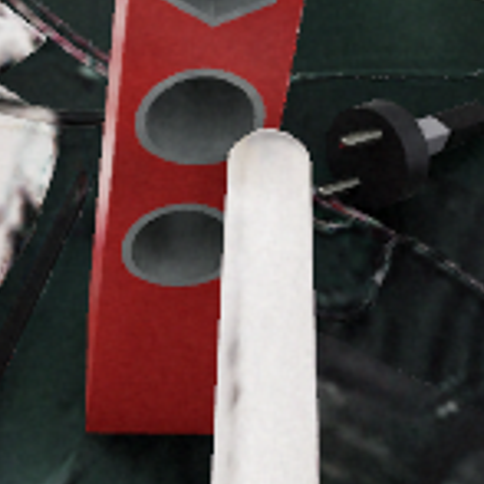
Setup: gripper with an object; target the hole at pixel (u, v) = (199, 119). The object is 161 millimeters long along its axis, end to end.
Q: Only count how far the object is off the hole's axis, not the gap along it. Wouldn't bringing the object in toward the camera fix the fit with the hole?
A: Yes

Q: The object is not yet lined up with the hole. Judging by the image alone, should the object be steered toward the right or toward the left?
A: Toward the left

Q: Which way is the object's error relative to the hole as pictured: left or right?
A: Right

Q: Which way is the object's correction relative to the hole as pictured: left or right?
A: Left

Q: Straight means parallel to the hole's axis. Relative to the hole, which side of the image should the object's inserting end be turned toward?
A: Left
